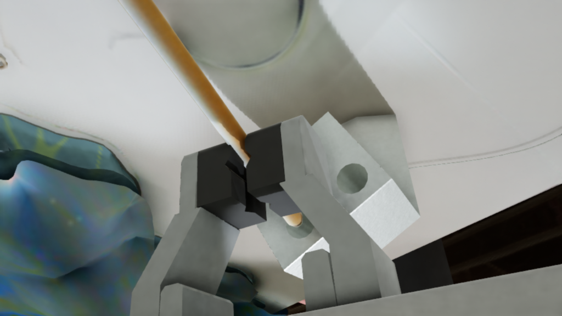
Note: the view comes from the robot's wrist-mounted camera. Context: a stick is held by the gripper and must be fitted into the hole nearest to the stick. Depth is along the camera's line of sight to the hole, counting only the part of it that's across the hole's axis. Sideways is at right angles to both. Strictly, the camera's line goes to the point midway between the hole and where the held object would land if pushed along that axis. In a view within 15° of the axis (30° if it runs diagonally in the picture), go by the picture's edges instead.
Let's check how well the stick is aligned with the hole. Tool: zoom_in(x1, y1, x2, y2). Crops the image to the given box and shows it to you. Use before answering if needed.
zoom_in(240, 180, 340, 280)
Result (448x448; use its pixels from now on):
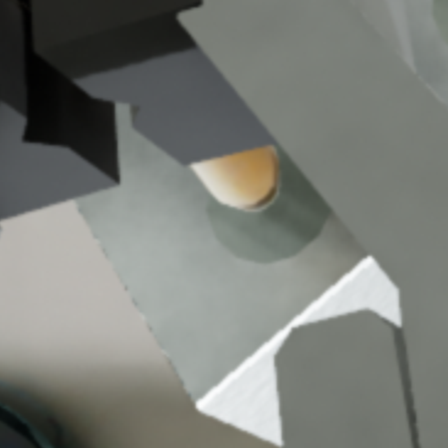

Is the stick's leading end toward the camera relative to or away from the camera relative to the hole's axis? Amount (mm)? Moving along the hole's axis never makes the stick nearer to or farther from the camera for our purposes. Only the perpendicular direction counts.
0.3 mm toward

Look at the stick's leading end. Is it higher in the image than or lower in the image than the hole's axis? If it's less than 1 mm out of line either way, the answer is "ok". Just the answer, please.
ok

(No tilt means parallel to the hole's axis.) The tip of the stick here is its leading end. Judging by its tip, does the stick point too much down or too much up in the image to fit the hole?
down

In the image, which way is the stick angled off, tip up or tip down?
Tip down

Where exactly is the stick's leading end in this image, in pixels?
[257, 191]

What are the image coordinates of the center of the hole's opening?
[270, 192]

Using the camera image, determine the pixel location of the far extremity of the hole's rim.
[219, 158]

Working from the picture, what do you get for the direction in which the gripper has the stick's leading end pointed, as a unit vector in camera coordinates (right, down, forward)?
[0.42, 0.64, 0.64]

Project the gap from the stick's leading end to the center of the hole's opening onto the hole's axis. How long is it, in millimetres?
1.9 mm

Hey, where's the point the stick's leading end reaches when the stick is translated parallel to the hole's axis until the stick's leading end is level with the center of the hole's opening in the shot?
[270, 199]
